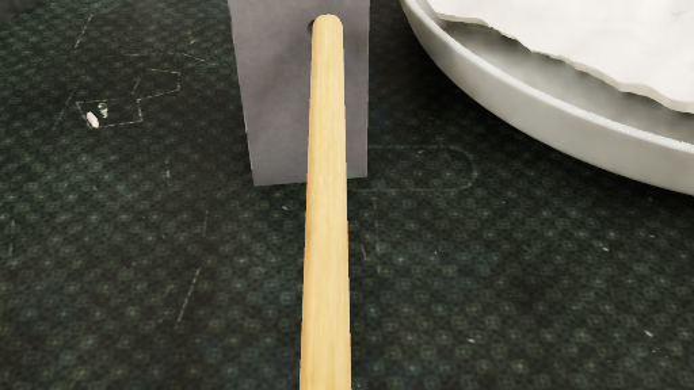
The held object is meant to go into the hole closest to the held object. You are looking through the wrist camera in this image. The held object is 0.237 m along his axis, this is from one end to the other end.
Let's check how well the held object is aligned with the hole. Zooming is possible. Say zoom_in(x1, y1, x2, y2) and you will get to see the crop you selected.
zoom_in(190, 0, 370, 180)
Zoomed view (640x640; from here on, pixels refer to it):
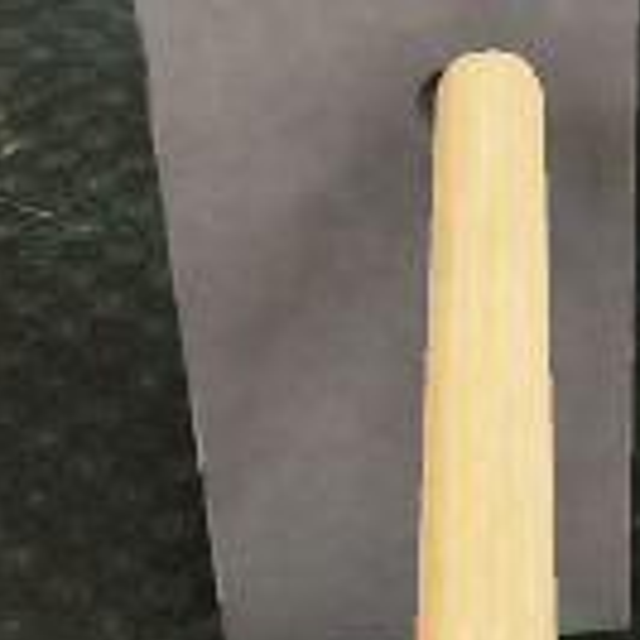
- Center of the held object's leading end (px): (490,85)
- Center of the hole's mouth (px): (472,113)
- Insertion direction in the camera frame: [-0.11, -0.70, 0.71]
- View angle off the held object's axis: 37°
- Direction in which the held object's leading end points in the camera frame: [-0.01, -0.77, 0.64]
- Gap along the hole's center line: 5 mm
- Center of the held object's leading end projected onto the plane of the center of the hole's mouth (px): (481,39)
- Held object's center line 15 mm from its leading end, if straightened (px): (519,255)
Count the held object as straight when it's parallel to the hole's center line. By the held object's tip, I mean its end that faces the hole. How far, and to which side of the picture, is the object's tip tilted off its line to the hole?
6° to the right
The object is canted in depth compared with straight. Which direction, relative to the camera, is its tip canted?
Toward the camera
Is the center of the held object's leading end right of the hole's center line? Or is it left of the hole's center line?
Right
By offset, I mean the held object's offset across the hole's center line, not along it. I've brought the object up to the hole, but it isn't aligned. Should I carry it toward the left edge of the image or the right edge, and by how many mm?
The left edge, 1 mm
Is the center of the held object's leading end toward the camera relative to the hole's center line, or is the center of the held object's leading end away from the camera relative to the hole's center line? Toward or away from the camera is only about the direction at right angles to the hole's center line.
Toward
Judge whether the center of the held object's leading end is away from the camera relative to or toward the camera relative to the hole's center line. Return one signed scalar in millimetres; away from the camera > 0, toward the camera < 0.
-4
